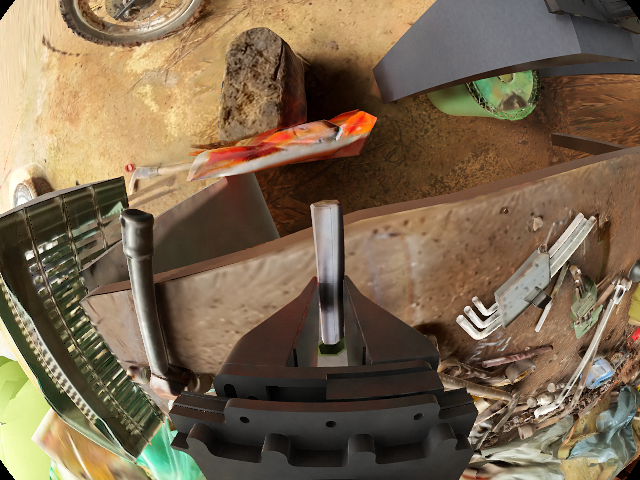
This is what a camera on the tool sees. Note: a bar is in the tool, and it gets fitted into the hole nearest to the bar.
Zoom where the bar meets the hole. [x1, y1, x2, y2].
[270, 260, 380, 370]
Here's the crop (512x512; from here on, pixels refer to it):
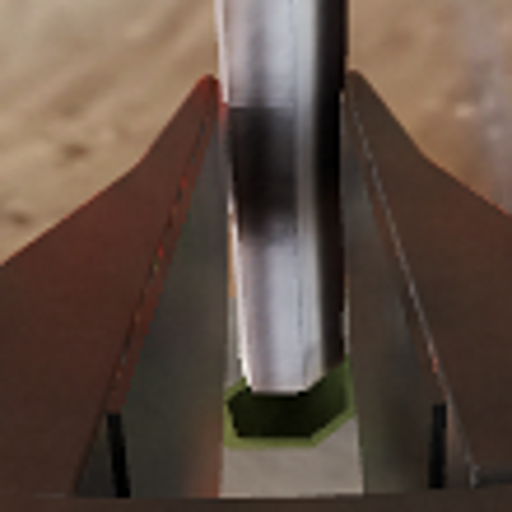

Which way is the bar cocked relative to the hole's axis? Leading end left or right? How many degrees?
0°

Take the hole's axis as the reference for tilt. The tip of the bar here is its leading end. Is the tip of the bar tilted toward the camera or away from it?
away

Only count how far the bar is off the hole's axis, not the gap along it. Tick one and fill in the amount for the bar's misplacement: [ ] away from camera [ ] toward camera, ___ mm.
Away from camera, 3.4 mm
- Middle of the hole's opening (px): x=293, y=400
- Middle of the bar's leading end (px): x=292, y=368
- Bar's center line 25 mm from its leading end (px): x=287, y=234
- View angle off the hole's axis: 44°
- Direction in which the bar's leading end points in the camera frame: [0.06, 0.88, 0.46]
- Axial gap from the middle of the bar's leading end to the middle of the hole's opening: 2.8 mm
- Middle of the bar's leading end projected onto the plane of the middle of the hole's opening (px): x=293, y=382
